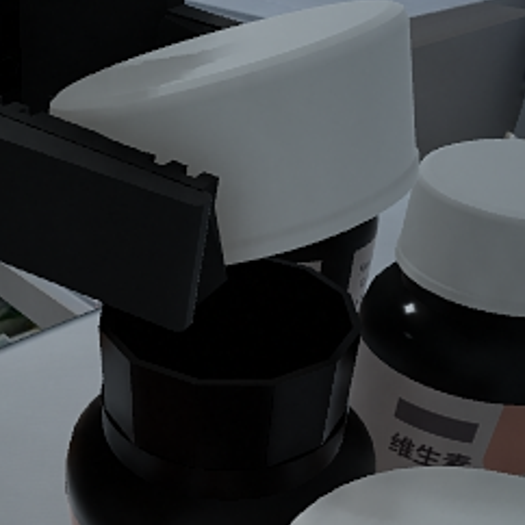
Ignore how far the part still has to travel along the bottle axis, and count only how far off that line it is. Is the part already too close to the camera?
No
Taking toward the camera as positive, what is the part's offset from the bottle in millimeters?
-1.2 mm
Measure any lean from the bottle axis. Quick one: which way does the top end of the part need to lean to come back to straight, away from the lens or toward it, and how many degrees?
Toward the lens, 5°
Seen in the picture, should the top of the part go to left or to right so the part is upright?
right
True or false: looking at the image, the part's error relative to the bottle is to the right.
True
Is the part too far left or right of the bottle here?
right
